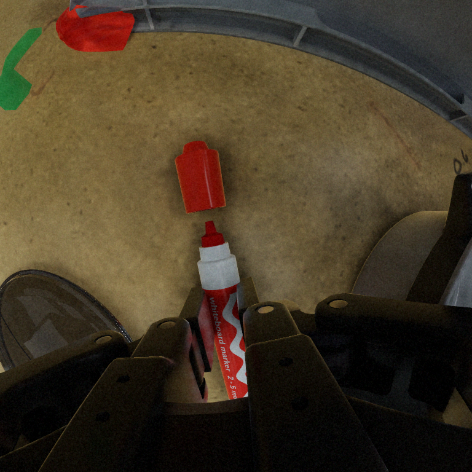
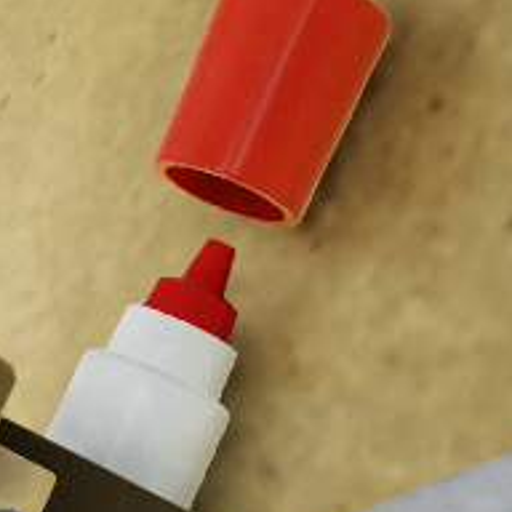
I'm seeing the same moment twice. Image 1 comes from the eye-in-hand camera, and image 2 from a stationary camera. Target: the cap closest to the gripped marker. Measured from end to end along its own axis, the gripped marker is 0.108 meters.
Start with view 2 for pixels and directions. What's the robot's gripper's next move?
Move the gripped marker 2 mm left. Then guide it straight in.
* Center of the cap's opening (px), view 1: x=206, y=209
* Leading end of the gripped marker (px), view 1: x=209, y=221
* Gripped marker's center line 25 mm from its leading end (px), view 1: x=220, y=279
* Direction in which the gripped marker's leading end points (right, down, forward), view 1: [-0.17, -0.98, -0.09]
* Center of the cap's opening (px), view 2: x=224, y=194
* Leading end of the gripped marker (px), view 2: x=221, y=245
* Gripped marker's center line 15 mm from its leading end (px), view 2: x=162, y=373
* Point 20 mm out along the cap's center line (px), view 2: x=148, y=367
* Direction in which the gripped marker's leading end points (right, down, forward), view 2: [0.43, -0.90, 0.08]
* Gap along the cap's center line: 5 mm
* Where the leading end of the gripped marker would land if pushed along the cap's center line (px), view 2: x=239, y=203
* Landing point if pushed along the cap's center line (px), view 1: x=206, y=209
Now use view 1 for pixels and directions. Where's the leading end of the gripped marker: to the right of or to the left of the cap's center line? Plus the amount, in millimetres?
0 mm
